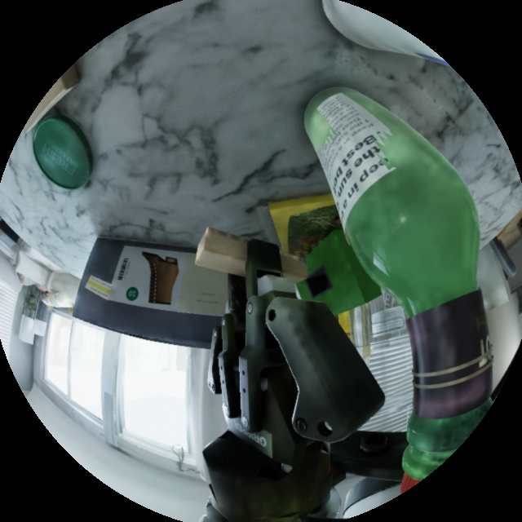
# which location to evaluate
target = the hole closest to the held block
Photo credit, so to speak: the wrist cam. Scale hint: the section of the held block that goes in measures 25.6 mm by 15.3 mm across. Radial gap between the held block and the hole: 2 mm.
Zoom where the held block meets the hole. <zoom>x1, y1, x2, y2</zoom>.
<zoom>150, 160, 410, 420</zoom>
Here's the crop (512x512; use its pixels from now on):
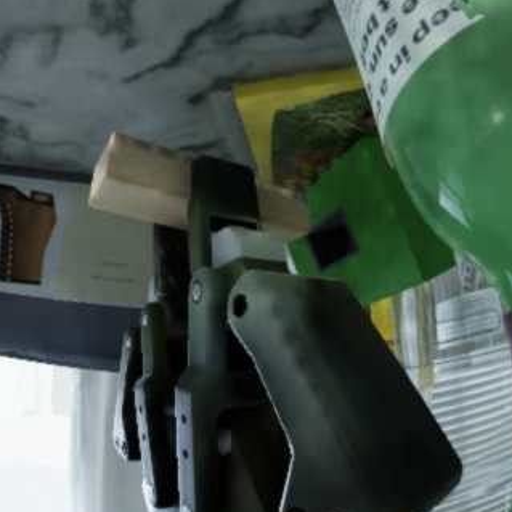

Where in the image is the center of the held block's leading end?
(289, 223)

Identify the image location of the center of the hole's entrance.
(329, 241)

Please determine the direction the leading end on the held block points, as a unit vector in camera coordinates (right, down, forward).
[0.87, 0.23, 0.44]

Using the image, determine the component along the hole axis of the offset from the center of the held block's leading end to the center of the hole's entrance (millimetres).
34.6

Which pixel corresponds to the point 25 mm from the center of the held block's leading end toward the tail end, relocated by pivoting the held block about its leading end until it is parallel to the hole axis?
(232, 235)

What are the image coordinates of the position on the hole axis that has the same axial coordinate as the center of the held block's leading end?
(270, 257)

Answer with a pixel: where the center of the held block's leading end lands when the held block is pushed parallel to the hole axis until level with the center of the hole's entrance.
(351, 210)

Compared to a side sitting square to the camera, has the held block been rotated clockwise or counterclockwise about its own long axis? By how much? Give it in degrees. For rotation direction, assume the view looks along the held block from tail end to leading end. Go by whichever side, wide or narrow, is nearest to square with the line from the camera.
26.6° counterclockwise

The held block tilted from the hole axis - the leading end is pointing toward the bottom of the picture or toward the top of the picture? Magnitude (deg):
19.9° down

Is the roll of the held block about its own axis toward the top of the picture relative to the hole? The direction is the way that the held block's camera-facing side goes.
No

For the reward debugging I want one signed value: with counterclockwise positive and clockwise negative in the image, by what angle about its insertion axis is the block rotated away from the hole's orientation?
-6.2°

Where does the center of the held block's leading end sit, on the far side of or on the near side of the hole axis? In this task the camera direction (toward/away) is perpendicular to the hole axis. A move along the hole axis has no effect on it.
Near side

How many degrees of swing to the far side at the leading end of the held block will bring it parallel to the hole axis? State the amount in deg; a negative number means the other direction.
-7.6

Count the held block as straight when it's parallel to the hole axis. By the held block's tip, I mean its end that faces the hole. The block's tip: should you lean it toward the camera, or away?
toward
